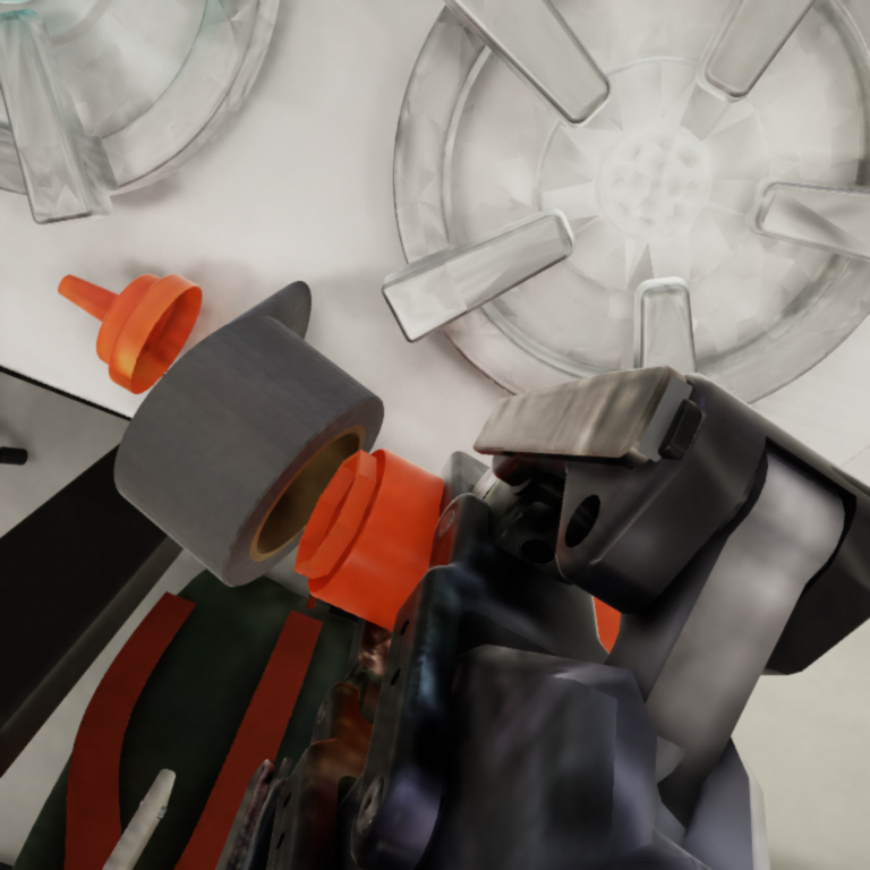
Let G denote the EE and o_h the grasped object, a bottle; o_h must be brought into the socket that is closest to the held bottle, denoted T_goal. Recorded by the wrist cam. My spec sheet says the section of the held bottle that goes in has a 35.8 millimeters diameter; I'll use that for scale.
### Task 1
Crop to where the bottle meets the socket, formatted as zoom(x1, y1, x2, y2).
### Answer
zoom(150, 250, 540, 640)
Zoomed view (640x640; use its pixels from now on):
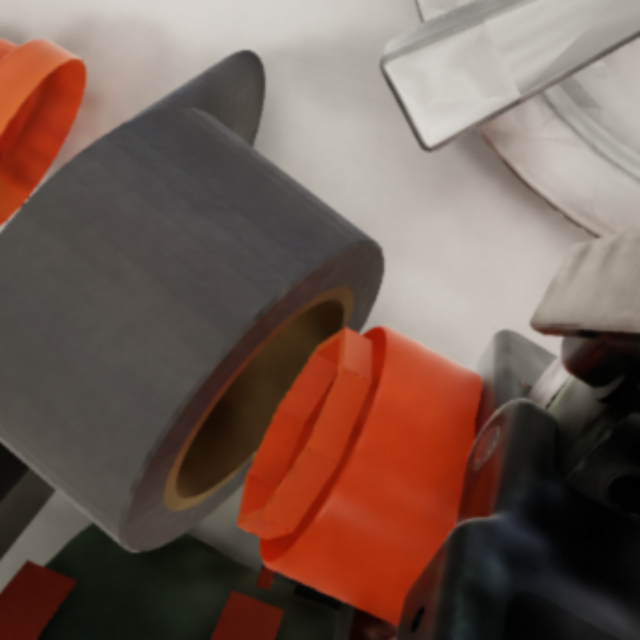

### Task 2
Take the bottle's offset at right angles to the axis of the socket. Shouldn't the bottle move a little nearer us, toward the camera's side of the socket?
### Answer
No

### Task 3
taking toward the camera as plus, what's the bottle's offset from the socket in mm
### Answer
+19.5 mm

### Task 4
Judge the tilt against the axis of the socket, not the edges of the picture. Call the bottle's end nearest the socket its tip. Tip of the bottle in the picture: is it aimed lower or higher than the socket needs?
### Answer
lower

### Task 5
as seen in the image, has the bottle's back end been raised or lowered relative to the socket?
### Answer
it's been raised.

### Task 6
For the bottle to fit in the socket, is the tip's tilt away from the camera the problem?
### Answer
No

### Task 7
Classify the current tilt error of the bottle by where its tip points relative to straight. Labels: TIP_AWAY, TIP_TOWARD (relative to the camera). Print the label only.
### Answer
TIP_TOWARD
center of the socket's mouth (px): [263, 399]
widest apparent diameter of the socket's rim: 253 px
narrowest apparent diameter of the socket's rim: 63 px
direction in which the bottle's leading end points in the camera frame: [-0.84, -0.47, -0.28]
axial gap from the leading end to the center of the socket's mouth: 10.4 mm
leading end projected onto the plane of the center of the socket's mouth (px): [232, 378]
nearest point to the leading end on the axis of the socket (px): [316, 441]
